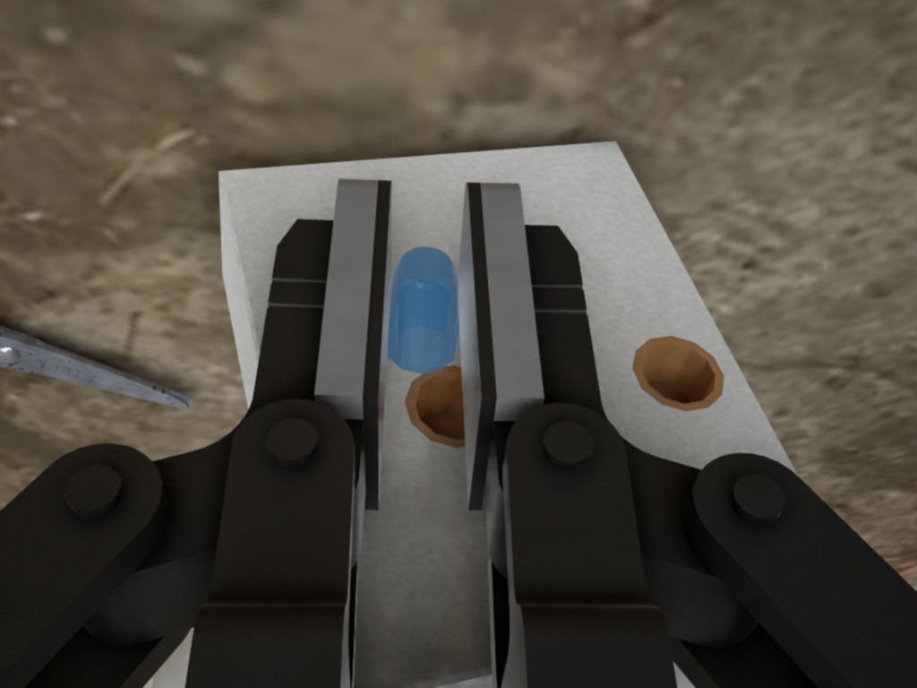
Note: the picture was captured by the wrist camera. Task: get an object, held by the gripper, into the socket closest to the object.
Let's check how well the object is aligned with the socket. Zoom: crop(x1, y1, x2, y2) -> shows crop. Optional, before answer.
crop(290, 210, 550, 470)
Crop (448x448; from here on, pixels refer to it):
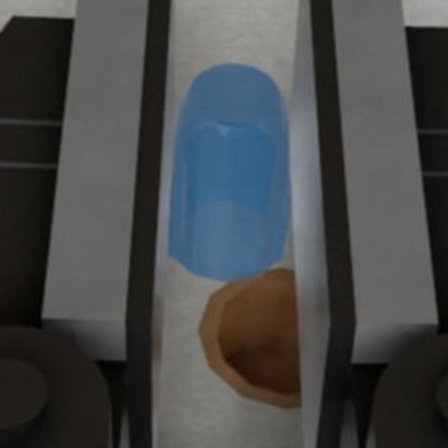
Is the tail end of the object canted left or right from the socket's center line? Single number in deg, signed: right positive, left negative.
-4.9
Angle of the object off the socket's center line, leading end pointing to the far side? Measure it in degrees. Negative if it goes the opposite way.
-1.4
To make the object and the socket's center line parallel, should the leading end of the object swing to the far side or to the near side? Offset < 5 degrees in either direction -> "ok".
ok
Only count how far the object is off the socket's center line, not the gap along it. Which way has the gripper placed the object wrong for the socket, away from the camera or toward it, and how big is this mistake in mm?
Away from the camera, 4.3 mm.
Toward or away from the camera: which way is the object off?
Away from the camera
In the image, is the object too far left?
Yes
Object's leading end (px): (226, 234)
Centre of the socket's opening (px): (284, 336)
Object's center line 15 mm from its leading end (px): (233, 112)
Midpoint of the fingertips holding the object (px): (235, 102)
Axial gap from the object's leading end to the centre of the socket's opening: 6.8 mm
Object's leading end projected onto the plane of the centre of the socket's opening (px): (217, 281)
